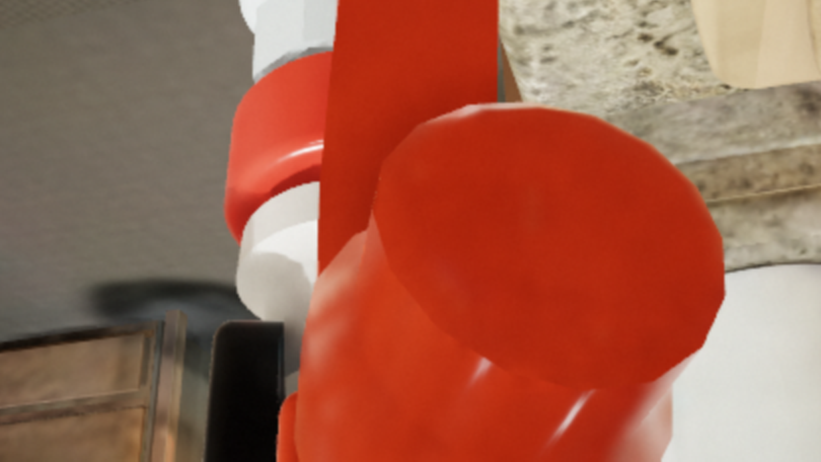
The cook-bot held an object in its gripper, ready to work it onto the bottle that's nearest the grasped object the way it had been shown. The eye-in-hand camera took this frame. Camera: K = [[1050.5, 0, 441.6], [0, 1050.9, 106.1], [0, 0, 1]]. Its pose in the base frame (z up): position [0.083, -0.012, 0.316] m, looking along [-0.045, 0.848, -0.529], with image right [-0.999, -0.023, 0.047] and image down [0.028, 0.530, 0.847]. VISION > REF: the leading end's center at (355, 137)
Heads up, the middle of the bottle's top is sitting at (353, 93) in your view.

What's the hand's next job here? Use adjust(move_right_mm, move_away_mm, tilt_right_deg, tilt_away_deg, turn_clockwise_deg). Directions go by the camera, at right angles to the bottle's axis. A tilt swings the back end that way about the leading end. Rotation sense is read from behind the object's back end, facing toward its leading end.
adjust(-0.3, -2.8, 0, 11, 0)

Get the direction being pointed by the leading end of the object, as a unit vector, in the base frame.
[0.01, 0.20, -0.98]

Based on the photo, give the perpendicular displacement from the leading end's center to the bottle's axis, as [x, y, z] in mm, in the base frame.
[0.1, -2.8, 0.0]

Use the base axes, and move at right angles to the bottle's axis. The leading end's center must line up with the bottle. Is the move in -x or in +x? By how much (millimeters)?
+x, 0.1 mm

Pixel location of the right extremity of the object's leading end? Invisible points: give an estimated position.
(475, 137)

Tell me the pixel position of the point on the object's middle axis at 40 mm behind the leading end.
(355, 409)

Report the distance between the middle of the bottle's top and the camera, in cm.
14.4 cm

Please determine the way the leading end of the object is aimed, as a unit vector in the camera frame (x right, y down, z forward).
[-0.06, -0.73, 0.69]

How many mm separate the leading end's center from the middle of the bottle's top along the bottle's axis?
5.2 mm

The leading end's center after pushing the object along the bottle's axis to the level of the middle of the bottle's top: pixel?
(355, 105)
